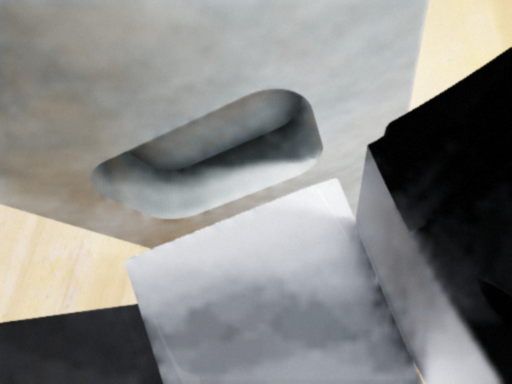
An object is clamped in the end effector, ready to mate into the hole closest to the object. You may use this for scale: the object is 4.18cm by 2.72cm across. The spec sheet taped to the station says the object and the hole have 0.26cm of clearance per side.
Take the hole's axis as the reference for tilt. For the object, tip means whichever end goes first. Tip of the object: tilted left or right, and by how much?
Left by 9°
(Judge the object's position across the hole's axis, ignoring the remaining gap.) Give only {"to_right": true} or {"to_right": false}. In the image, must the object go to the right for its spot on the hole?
{"to_right": false}
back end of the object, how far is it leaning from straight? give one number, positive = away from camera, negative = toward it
+20°
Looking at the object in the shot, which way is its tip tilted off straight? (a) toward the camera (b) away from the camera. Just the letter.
a
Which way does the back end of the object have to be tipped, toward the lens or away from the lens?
Toward the lens
